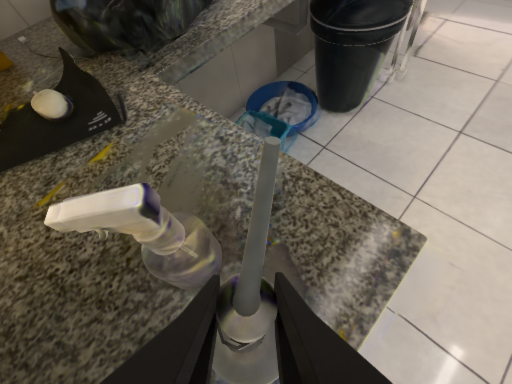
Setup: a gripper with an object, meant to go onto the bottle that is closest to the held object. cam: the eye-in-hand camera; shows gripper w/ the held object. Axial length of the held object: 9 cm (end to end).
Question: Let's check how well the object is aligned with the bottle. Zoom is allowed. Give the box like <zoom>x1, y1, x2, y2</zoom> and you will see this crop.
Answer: <zoom>150, 224, 310, 384</zoom>
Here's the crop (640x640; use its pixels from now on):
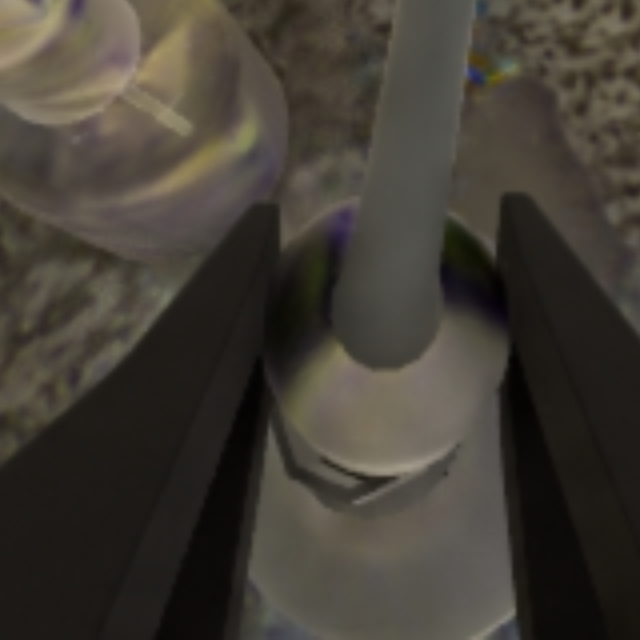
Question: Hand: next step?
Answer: Tilt the object's back end 10° left and 3° down in the image, pivoting on its leading end. Shift the object 5 mm left and 5 mm down in the image. Then slide it straight on.
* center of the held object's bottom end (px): (385, 347)
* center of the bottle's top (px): (348, 401)
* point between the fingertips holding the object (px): (388, 242)
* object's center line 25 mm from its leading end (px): (387, 306)
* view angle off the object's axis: 8°
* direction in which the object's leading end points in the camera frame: [-0.04, 0.56, 0.83]
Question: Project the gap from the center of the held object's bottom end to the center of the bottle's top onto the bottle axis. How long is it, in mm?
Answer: Hard to tell from nearly end-on: probably 2 to 16 mm. A side view would settle it.
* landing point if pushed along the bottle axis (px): (391, 351)
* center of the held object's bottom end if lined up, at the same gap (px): (341, 399)
